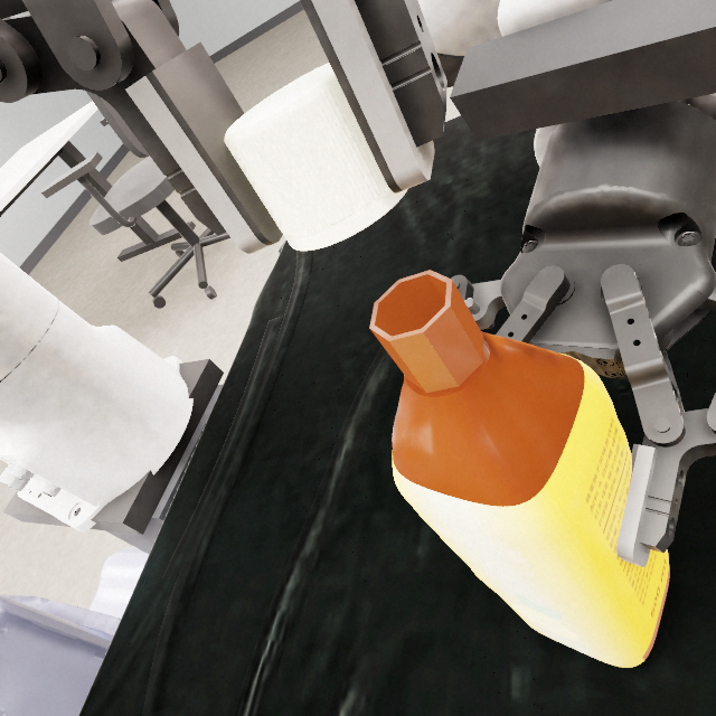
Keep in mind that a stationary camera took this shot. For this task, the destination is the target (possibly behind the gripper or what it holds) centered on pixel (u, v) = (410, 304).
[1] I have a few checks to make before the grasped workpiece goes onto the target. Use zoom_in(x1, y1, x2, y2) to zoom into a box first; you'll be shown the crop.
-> zoom_in(130, 40, 530, 440)
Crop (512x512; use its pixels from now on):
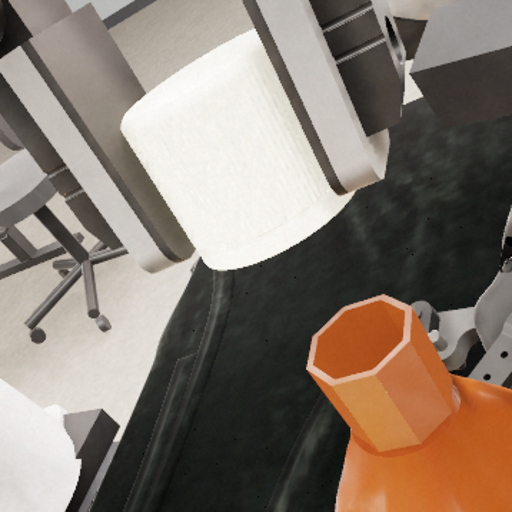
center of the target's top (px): [358, 338]
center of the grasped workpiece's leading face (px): [279, 217]
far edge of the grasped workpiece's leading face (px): [265, 195]
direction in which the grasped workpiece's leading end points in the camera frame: [0.46, 0.71, 0.53]
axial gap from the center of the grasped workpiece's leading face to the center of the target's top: 30.2 mm
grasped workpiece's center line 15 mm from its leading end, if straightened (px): [230, 141]
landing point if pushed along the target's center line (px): [357, 339]
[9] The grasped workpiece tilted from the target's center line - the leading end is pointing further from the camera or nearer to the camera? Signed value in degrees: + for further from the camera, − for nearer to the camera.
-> -7
